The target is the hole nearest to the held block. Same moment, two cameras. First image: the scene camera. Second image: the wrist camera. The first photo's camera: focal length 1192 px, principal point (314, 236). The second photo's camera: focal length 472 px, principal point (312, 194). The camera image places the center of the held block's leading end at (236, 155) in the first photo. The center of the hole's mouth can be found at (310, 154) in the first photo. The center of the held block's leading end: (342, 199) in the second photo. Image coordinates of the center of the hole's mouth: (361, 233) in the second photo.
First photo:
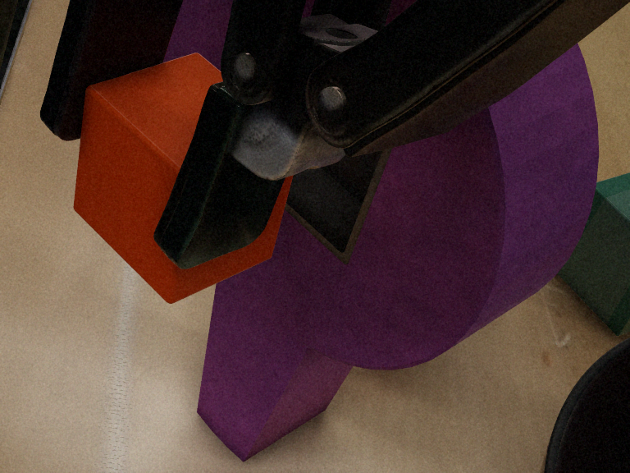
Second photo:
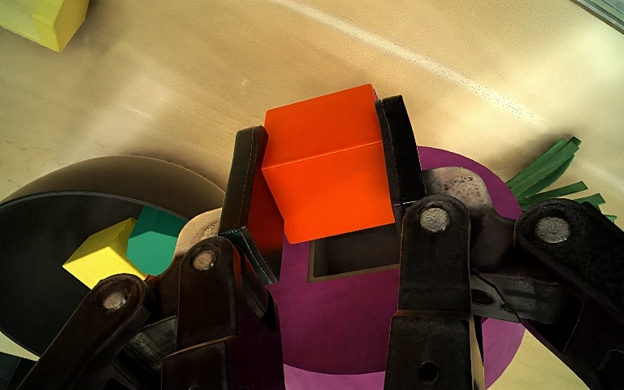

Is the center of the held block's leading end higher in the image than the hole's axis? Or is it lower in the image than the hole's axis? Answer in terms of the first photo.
higher

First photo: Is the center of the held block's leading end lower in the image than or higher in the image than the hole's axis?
higher

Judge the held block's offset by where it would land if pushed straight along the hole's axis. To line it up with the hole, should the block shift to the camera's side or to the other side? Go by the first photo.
the other side

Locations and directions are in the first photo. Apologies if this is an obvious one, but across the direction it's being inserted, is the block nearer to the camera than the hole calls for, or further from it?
nearer

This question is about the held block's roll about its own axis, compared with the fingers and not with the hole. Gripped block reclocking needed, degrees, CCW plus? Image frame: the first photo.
-3°

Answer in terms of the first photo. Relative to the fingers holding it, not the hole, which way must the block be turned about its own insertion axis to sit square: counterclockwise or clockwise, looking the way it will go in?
Clockwise

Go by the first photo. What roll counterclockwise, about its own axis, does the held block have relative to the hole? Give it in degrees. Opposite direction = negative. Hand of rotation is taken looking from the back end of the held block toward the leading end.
3

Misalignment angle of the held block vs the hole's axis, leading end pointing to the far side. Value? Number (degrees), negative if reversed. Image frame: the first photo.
-1
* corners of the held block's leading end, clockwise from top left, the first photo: (197, 49), (305, 138), (274, 258), (176, 169)
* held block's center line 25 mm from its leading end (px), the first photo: (138, 194)
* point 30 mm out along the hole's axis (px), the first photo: (208, 198)
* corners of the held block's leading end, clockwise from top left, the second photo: (292, 180), (388, 157), (403, 222), (289, 246)
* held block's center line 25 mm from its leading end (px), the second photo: (320, 130)
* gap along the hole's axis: 25.3 mm
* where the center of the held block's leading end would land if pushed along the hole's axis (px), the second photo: (361, 255)
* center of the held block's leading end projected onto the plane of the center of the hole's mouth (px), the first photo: (322, 119)
